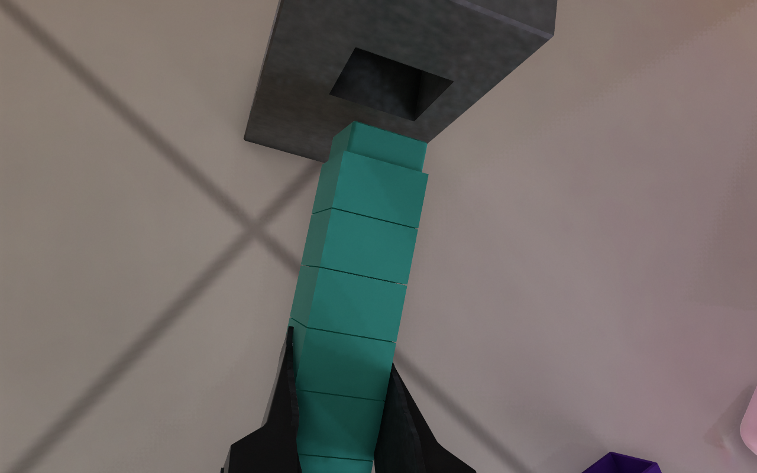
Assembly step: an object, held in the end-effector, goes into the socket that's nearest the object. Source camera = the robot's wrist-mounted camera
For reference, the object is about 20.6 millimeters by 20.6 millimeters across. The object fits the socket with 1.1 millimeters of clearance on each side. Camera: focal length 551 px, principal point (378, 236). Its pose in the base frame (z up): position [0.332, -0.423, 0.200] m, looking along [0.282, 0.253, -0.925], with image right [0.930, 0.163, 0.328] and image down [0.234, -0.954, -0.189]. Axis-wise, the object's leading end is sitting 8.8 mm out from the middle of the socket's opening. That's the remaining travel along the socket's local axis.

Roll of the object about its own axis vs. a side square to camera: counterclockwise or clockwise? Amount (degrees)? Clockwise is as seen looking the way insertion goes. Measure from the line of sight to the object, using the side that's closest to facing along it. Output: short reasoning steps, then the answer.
Across its leading end, its midline runs from (342, 128) to (413, 149)
Square to the camera, that would run from (341, 131) to (416, 147)
So it's rolled about 16° clockwise
Answer: Clockwise, 16 degrees

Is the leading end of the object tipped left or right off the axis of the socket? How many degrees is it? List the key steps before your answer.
Leading end at (378, 139)
50 mm back along its center line: (337, 344)
If it were straight, that would be at (341, 346)
The difference has a component of 4.9 px left
At about 4.41 px/mm, that's 4.9 / 4.41 = 1.1 mm
Its tail end leans asin(1.1 / 50) = 1° that way, so its leading end points right
Answer: Right, 1 degree

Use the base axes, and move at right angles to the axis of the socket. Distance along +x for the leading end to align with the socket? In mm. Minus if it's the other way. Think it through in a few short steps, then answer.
Move right ≈ 0.0 mm, along [0.97, 0.00, 0.26]
Move to the far side ≈ -9.2 mm, along [0.26, 0.00, -0.97]
x: 0.0 × 0.97 + -9.2 × 0.26 = -2.4 mm
Answer: -2.4

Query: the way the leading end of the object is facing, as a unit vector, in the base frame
[-0.02, 0.99, 0.16]

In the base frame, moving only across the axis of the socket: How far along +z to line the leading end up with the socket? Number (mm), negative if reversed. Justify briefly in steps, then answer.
Move right ≈ 0.0 mm, along [0.97, 0.00, 0.26]
Move to the far side ≈ -9.2 mm, along [0.26, 0.00, -0.97]
z: 0.0 × 0.26 + -9.2 × -0.97 = 8.9 mm
Answer: 8.9

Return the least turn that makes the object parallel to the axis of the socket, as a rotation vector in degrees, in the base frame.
[-9, 0, -1]

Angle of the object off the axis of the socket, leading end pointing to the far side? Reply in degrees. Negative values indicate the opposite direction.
-9

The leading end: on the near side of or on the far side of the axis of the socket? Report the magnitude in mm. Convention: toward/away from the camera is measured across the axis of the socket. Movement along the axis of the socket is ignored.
Far side, 9.2 mm

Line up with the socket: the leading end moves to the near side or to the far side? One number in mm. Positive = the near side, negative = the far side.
9.2
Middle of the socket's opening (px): (387, 88)
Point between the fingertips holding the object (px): (333, 345)
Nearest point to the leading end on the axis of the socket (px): (381, 122)
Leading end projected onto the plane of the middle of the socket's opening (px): (384, 107)
